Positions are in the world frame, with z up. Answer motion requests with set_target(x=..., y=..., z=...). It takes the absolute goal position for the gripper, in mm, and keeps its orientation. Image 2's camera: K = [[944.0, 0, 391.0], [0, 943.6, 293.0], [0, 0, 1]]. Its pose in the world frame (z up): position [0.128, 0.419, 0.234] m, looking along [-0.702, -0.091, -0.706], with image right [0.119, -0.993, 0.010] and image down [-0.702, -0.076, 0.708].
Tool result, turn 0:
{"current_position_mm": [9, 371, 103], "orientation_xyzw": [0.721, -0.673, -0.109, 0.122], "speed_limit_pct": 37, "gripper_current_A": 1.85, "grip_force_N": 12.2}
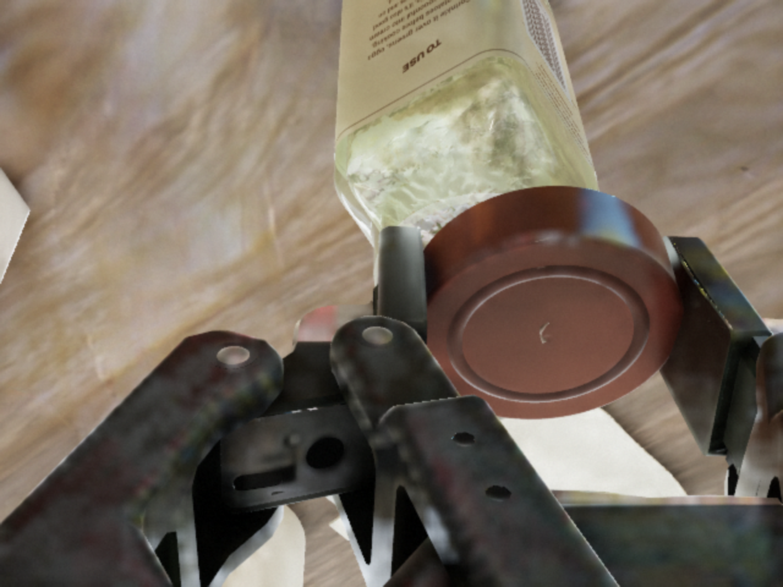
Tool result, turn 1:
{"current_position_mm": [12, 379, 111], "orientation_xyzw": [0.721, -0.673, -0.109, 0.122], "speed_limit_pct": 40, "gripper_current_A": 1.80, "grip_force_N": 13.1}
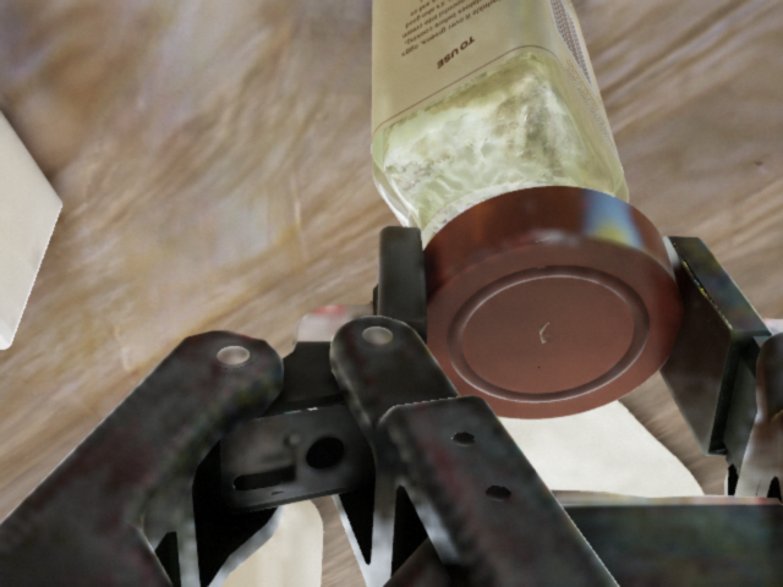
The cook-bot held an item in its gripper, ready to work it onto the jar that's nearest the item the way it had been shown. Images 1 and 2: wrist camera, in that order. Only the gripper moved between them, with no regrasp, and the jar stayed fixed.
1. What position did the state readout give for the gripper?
[12, 379, 111]

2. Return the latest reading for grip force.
13.1 N

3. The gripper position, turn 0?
[9, 371, 103]
